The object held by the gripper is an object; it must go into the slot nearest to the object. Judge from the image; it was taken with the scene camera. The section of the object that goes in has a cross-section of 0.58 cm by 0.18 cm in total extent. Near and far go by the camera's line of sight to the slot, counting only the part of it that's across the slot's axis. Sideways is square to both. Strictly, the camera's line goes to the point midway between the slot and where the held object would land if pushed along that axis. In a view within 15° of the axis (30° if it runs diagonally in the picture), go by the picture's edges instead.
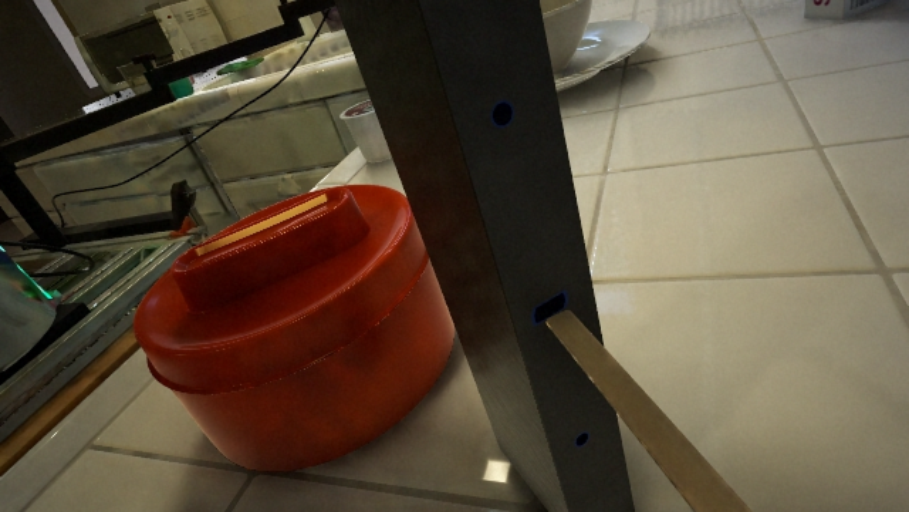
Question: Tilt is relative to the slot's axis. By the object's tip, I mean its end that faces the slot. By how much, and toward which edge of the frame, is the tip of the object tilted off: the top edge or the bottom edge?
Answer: 9.8° toward the top edge
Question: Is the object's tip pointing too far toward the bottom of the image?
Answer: No
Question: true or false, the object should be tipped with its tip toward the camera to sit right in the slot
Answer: true
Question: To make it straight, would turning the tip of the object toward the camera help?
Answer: Yes
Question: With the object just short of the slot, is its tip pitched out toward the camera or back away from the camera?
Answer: Back away from the camera
